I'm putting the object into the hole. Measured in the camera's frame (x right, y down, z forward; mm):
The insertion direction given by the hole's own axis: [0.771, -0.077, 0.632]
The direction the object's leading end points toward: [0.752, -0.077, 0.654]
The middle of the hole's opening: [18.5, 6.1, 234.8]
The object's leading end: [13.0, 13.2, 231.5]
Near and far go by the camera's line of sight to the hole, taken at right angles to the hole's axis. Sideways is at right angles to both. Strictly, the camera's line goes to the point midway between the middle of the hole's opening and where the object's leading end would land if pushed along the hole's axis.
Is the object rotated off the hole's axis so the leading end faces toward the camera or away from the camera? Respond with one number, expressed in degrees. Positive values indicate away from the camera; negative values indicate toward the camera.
1.6
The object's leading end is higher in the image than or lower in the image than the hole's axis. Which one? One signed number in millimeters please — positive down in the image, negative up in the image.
6.4
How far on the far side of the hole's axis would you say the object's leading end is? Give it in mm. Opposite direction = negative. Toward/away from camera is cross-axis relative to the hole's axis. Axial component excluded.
1.7
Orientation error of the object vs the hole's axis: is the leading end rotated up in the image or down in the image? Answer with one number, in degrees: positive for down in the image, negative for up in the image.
-0.2
